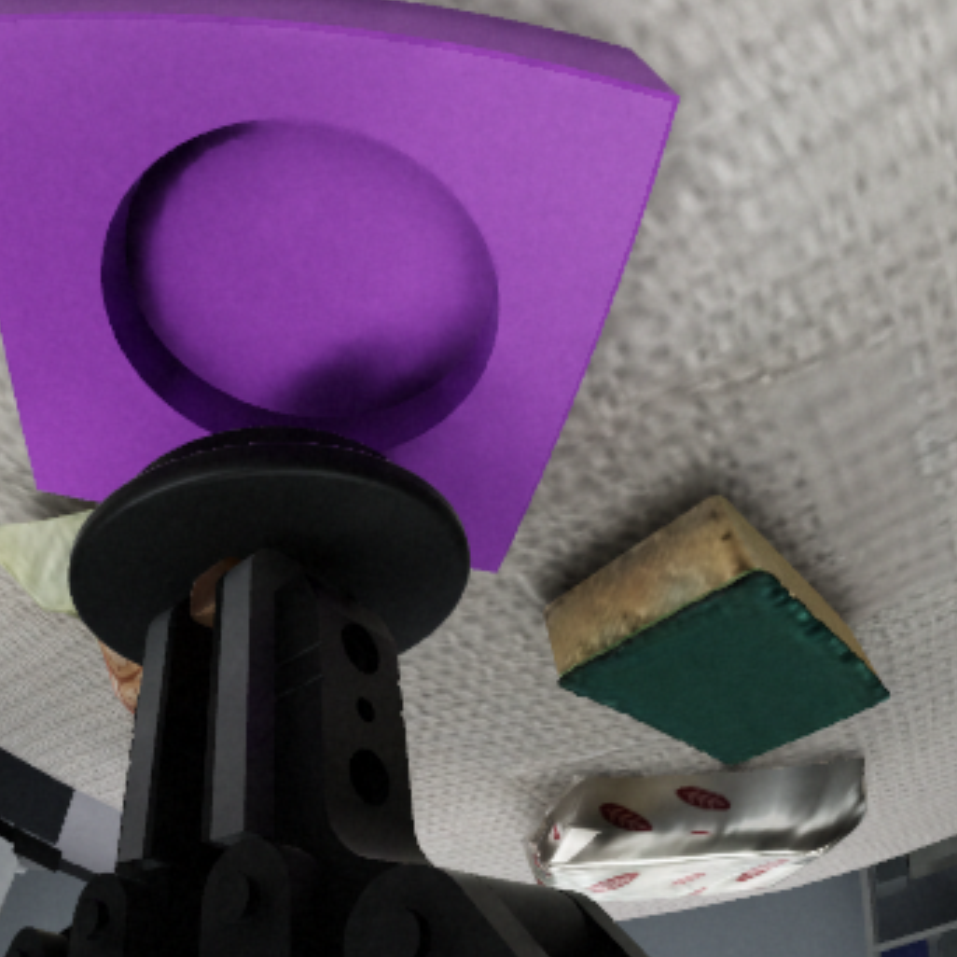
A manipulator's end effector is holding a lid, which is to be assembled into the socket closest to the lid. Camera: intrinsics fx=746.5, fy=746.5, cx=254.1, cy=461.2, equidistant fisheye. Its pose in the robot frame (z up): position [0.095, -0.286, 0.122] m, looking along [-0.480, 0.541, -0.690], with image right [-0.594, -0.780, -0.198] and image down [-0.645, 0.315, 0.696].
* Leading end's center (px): (267, 535)
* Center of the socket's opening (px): (293, 313)
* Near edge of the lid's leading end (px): (298, 425)
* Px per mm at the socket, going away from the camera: 5.4
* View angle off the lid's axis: 52°
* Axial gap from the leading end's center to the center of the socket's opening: 22 mm
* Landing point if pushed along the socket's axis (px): (290, 439)
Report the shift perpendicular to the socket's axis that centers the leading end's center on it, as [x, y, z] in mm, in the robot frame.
[21.5, -15.9, 0.0]
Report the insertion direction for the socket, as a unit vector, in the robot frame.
[0.00, 0.00, -1.00]
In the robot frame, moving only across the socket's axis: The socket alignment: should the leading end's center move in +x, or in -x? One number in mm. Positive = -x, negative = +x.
-21
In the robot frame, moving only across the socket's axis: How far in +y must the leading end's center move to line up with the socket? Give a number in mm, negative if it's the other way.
-16
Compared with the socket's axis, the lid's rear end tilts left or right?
Right
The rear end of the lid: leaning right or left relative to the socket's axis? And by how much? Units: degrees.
Right, 14°
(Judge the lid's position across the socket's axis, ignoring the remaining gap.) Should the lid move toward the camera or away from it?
toward
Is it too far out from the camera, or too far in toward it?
Too far out from the camera, 26 mm.
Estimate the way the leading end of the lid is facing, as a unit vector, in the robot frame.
[0.16, 0.17, -0.97]
